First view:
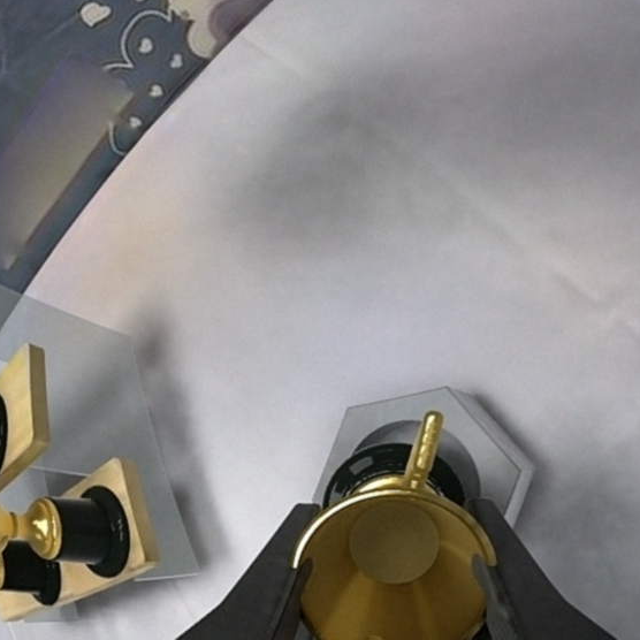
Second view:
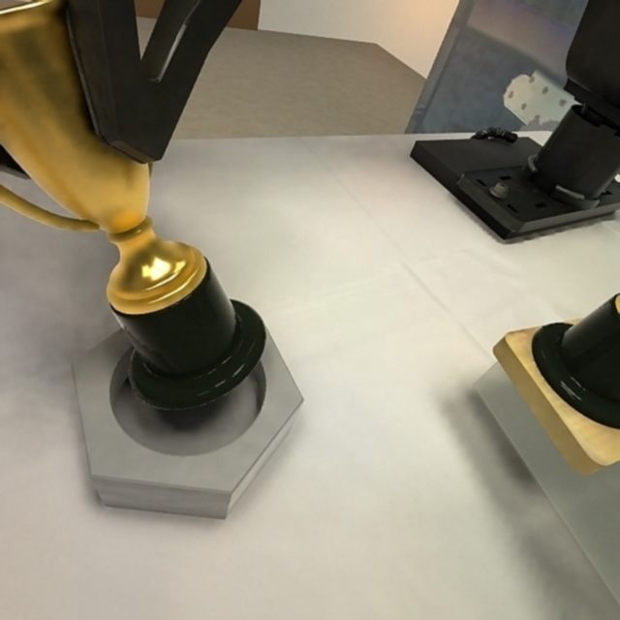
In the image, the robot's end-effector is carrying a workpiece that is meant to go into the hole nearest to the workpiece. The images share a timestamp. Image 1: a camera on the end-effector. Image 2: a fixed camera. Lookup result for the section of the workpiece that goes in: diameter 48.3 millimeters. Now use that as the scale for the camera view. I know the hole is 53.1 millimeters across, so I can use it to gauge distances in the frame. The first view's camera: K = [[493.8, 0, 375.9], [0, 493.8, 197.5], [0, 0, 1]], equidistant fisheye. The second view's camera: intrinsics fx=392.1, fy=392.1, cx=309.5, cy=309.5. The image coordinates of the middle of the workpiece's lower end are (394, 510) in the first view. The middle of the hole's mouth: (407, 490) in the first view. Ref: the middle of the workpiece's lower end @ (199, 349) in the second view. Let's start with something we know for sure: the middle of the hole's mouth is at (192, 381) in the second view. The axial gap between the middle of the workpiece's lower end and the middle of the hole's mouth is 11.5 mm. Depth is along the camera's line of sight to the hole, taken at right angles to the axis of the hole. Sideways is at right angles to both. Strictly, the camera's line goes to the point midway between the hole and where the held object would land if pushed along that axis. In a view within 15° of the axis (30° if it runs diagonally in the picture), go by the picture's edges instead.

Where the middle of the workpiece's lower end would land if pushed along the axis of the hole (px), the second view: (198, 367)
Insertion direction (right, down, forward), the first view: [0.45, 0.45, 0.77]
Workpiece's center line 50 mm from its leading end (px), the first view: (394, 535)
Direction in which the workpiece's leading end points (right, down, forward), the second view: [0.18, 0.72, 0.67]
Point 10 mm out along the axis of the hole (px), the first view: (395, 492)
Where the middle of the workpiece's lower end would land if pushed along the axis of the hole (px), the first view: (408, 507)
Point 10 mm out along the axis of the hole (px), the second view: (192, 366)
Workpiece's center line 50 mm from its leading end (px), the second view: (127, 224)
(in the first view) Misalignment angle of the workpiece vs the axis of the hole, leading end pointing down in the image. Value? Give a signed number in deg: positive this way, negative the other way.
-6
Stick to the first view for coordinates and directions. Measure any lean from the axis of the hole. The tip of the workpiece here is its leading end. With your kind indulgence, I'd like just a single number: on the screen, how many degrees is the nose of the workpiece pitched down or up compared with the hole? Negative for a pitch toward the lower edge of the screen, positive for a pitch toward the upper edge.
+6°
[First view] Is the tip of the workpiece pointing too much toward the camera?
No
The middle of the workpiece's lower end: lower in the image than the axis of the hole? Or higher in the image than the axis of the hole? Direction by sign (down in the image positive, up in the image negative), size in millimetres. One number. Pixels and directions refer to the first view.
+6
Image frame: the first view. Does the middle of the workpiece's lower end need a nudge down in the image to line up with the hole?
No
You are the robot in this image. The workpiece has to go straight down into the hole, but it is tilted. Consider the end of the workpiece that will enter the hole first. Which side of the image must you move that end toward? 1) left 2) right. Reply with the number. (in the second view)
1
